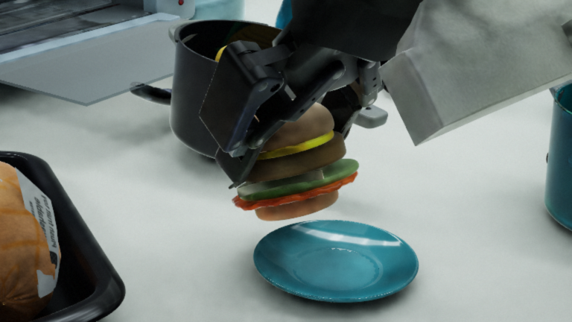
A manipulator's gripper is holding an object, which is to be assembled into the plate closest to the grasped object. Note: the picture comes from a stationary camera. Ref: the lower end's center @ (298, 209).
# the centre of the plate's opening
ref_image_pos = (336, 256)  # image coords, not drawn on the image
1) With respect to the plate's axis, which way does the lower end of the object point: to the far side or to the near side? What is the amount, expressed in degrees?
near side, 13 degrees
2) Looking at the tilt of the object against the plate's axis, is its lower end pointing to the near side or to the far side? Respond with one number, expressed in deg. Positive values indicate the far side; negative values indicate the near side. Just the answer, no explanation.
-13
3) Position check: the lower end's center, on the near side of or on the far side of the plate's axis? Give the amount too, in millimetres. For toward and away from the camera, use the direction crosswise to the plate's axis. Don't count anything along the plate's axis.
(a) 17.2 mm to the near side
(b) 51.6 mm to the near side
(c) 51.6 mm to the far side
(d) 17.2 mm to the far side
d
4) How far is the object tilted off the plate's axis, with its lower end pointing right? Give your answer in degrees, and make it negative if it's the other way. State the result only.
16
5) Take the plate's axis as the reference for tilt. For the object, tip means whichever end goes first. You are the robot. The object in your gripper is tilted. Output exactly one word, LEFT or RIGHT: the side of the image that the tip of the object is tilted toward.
RIGHT
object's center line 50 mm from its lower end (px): (278, 130)
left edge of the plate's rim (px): (257, 252)
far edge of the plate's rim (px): (336, 221)
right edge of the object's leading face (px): (338, 200)
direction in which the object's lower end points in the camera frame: [0.24, 0.96, 0.16]
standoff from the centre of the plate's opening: 21.7 mm
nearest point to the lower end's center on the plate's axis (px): (337, 223)
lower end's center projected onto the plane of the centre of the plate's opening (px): (297, 240)
